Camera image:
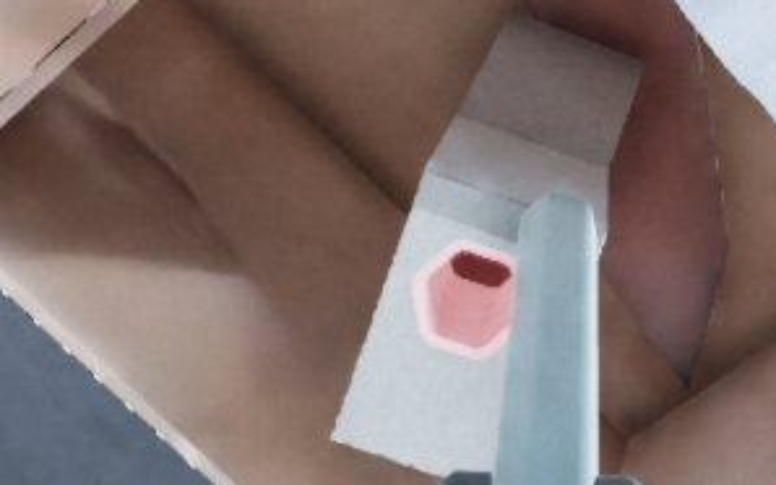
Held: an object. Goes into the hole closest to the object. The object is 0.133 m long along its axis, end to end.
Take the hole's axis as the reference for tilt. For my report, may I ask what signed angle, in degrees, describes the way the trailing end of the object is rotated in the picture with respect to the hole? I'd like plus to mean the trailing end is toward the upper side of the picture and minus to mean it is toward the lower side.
-8°
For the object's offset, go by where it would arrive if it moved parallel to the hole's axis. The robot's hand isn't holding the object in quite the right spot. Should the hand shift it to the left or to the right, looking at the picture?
It should shift it to the left.
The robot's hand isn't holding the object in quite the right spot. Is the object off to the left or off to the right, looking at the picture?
It's off to the right.
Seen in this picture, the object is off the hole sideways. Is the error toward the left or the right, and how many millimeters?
Toward the right, 10 mm
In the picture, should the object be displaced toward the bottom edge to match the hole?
Yes
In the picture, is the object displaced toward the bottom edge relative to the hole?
No
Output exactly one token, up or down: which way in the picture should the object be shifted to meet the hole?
down
